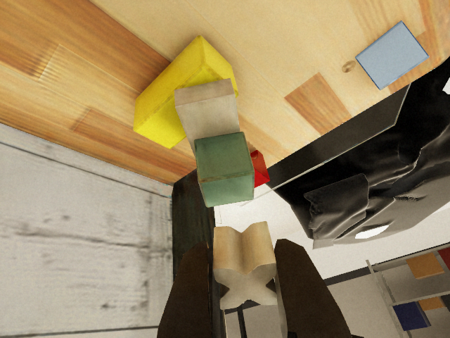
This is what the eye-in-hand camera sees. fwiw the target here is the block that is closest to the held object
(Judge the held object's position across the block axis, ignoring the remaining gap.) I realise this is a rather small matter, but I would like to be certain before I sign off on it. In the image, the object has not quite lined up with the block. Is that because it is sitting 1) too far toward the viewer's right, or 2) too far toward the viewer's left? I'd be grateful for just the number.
1
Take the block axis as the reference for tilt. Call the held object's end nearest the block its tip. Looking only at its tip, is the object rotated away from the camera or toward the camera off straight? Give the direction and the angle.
Away from the camera, 27.9°
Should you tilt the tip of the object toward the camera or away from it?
toward
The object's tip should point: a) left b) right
a
